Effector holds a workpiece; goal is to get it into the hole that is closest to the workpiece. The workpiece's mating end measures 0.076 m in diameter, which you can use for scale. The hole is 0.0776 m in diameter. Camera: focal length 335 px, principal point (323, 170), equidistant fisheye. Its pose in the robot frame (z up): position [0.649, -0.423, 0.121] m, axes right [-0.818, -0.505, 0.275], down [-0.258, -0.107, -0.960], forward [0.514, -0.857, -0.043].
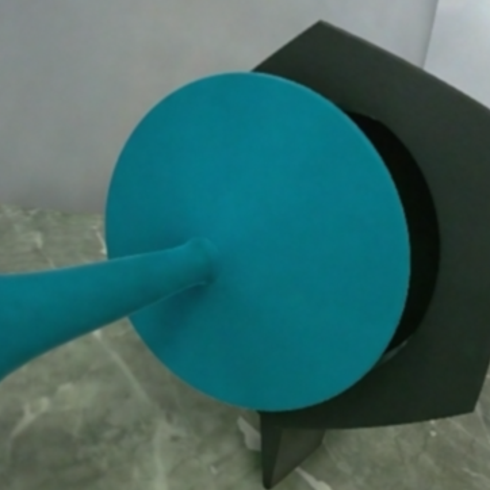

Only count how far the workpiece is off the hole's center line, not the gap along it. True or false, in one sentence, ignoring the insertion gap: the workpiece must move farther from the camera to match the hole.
False, it must not move farther from the camera.
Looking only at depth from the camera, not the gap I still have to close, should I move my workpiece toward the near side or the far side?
Toward the near side.
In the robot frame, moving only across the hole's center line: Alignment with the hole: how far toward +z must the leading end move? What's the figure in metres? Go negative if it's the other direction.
0.0011
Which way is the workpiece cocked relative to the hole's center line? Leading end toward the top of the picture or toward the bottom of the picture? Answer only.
up
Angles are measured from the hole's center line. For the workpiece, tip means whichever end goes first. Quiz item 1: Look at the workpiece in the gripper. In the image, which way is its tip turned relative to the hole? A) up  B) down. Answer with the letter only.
A
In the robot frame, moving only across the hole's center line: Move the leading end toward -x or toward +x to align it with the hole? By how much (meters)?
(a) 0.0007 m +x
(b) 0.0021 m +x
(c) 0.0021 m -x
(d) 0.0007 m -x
d
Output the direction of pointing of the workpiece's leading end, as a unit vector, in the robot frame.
[0.27, -0.96, 0.01]
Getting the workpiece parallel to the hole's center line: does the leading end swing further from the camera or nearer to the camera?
nearer
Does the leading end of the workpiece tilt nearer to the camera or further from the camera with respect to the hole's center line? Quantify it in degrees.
further, 14°
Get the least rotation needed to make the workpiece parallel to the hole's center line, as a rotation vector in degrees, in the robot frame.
[0, 0, -16]
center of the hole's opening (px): (288, 243)
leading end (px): (222, 253)
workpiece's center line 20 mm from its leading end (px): (158, 275)
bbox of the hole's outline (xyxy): [196, 97, 438, 380]
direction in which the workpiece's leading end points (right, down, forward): [0.27, 0.03, 0.96]
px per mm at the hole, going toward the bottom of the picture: 3.8
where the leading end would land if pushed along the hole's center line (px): (286, 246)
